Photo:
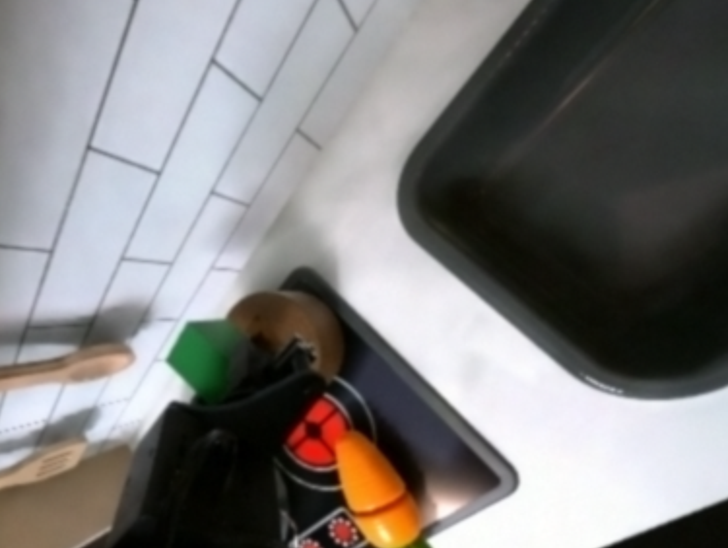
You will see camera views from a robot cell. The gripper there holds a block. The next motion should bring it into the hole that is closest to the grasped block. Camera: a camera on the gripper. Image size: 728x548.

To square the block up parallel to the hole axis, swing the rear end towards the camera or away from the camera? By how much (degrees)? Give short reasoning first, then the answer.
Leading end at (238, 356)
30 mm back along its center line: (208, 364)
If it were straight, that would be at (203, 365)
The difference has a component of 4.5 px towards the camera
At about 1.46 px/mm, that's 4.5 / 1.46 = 3.1 mm
Its rear end leans asin(3.1 / 30) = 6° that way, so its leading end points away from the camera
Final answer: away, 6 deg
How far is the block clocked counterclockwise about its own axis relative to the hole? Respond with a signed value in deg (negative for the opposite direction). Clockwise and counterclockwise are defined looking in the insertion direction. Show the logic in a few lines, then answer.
Across its leading end, its midline runs from (215, 335) to (261, 378)
Matched to the hole, that would run from (217, 333) to (259, 381)
So it's rolled about 6° counterclockwise
Final answer: 6
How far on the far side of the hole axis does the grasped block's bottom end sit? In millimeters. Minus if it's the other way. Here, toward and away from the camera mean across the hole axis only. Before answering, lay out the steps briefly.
Leading end at (238, 356), hole at (264, 352)
Gap along the axis ≈ 27.4 mm
Pushed straight in, it lands at (263, 350)
Its miss has a component of 0.5 px away from the camera
Scale that way ≈ 1.31 px/mm
Offset = 0.5 / 1.31 = 0.4 mm
Final answer: 0.4
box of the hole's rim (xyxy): [233, 313, 298, 390]
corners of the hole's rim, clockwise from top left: (257, 313), (298, 361), (271, 390), (233, 344)
